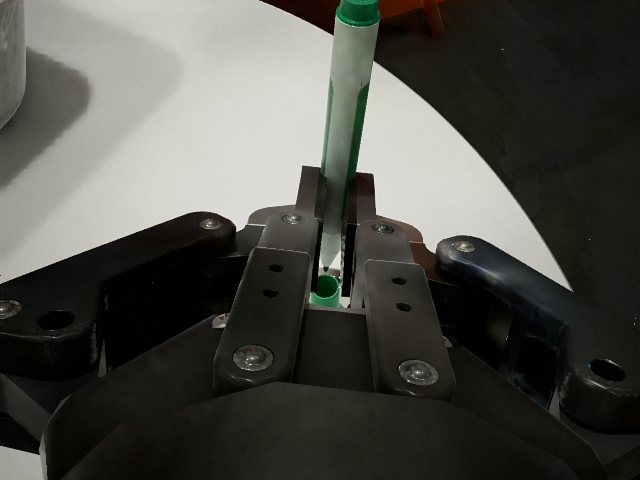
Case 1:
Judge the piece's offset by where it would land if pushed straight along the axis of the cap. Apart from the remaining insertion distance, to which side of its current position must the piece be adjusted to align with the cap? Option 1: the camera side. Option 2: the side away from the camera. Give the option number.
2
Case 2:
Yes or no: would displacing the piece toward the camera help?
No
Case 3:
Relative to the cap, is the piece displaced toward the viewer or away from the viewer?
Toward the viewer
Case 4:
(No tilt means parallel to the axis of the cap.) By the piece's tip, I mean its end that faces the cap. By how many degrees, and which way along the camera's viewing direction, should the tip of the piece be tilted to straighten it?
9° away from the camera
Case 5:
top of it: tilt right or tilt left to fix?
left
